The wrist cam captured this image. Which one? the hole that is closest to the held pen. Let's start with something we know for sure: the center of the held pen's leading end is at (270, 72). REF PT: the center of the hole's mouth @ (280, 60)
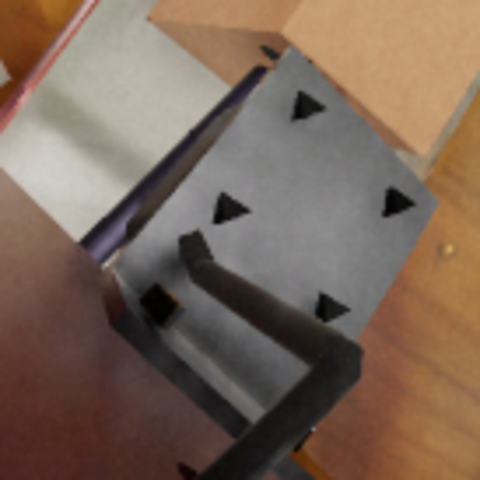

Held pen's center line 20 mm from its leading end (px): (202, 142)
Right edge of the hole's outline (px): (298, 73)
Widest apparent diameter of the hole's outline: 43 px
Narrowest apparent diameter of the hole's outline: 9 px
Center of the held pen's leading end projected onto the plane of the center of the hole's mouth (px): (278, 61)
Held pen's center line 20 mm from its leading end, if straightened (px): (213, 151)
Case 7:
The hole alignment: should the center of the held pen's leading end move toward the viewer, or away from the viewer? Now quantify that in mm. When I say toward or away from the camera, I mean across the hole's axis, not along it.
Hard to tell from this view: probably between 7 mm toward and 8 mm away. A closer look or another angle would help.
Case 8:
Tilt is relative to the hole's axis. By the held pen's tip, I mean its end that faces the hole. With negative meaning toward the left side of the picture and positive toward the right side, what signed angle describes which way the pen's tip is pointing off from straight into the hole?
+8.5°
